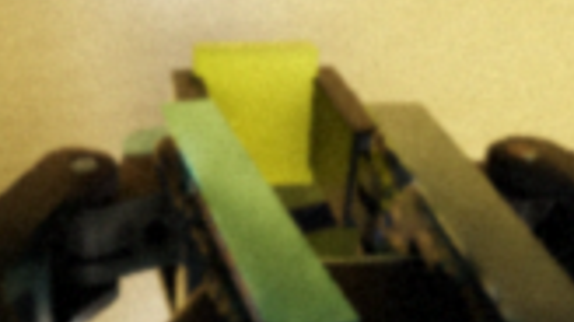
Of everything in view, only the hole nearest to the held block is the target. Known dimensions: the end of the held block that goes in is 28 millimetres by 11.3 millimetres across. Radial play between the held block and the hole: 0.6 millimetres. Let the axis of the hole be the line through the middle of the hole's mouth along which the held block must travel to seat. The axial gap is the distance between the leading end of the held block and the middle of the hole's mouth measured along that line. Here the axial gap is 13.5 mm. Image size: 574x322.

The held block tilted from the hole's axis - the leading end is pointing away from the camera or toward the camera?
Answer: Toward

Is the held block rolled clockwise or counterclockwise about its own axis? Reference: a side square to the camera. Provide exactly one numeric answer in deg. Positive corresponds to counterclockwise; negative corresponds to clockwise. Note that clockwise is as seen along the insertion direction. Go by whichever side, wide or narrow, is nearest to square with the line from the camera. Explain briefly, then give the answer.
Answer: Across its leading end, its midline runs from (192, 177) to (307, 177)
Square to the camera, that would run from (193, 175) to (308, 179)
So it's rolled about 6° counterclockwise
=> 6

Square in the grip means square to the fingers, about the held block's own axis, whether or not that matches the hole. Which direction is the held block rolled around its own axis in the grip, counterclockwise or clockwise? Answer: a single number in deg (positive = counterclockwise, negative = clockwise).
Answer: -5

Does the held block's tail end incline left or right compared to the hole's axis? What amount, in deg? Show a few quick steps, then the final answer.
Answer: Leading end at (250, 177)
30 mm back along its center line: (252, 55)
If it were straight, that would be at (232, 59)
The difference has a component of 20.0 px right
At about 4.32 px/mm, that's 20.0 / 4.32 = 4.6 mm
Its tail end leans asin(4.6 / 30) = 9° that way, so its leading end points left
=> 9 degrees right

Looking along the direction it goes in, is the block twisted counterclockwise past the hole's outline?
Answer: No.
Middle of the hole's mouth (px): (323, 215)
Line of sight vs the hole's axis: 63 degrees
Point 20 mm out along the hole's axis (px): (314, 140)
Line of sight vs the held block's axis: 71 degrees
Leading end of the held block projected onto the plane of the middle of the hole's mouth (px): (257, 227)
